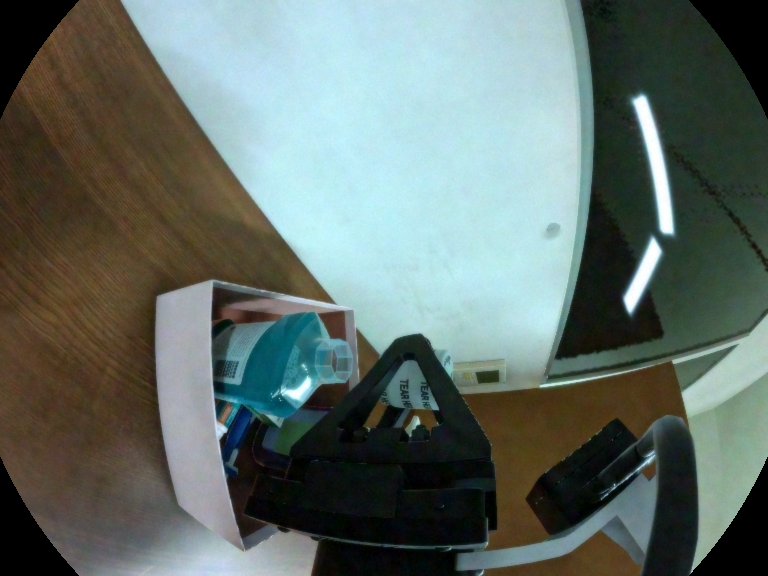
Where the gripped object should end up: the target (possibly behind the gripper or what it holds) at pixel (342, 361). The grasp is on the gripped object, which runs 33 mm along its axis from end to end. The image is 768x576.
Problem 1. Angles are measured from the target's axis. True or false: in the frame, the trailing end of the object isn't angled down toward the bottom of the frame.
False
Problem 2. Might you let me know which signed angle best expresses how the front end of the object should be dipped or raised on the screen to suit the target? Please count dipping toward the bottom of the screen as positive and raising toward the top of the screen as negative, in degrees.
+5.3°
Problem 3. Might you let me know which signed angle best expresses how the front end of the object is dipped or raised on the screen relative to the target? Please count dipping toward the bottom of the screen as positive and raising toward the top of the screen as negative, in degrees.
-5.3°
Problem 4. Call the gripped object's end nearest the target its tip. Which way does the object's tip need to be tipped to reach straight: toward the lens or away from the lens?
Toward the lens, by 2.8°.
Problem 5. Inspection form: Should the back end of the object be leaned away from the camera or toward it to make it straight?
The back end should be leaned 2.8° away from the camera.
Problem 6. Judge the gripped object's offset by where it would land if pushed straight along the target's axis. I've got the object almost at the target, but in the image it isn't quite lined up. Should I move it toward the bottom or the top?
top
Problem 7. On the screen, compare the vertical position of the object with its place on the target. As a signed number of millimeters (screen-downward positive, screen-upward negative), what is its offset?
+8 mm
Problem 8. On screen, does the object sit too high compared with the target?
No
